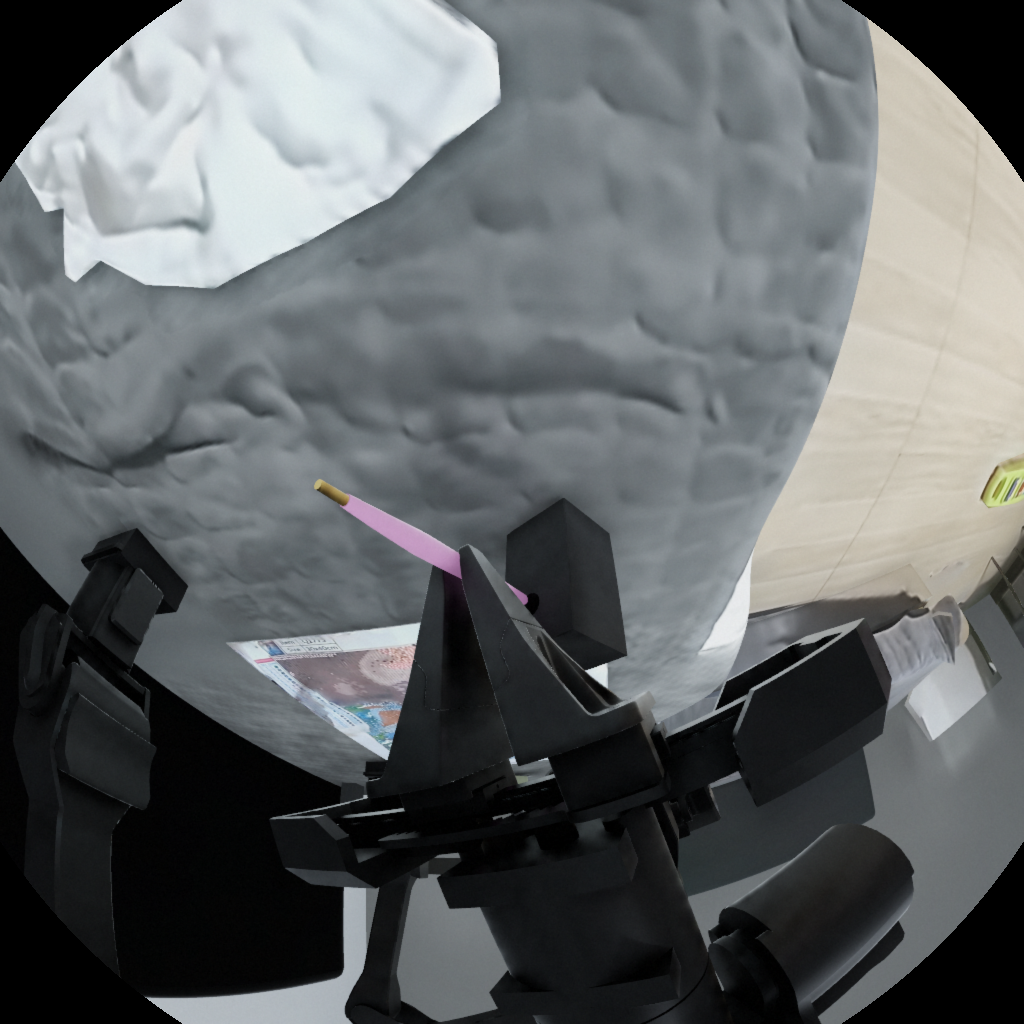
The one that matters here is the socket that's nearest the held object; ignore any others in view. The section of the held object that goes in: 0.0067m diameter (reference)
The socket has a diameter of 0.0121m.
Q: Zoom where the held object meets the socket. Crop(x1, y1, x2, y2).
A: crop(470, 560, 570, 660)
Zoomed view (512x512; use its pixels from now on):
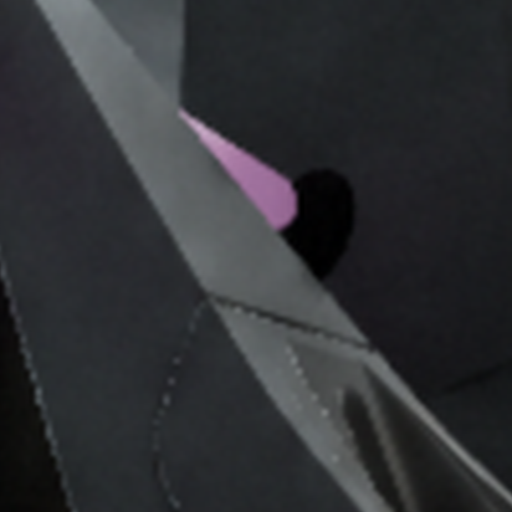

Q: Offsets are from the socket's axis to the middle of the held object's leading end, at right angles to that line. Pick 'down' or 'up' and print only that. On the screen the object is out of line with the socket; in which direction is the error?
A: up

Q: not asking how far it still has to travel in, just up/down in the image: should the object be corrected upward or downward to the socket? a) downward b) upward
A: a

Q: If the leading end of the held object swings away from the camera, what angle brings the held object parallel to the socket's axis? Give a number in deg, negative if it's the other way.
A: -28

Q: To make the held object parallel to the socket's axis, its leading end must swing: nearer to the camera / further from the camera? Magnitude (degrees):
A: Nearer, 28°

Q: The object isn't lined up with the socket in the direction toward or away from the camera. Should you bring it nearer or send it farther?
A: Nearer

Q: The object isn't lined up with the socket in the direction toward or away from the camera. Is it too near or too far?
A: Too far

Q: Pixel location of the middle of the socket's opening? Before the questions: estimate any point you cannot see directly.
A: (305, 232)

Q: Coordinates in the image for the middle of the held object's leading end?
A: (271, 205)

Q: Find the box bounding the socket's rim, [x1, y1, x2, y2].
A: [256, 168, 355, 295]

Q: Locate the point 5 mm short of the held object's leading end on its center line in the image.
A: (249, 193)

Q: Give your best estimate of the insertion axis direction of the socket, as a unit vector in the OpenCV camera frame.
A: [0.72, 0.49, 0.50]

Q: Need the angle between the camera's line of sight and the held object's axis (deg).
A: 25°

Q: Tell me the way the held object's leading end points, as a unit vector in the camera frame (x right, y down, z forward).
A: [0.40, 0.38, 0.84]

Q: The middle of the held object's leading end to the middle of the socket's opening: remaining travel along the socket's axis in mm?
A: 2 mm

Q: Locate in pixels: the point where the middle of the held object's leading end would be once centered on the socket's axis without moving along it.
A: (289, 223)

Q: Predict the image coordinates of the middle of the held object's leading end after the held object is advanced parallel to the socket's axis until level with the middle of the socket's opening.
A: (286, 213)

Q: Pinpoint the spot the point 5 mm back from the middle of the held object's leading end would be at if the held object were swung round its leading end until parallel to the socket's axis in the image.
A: (231, 183)
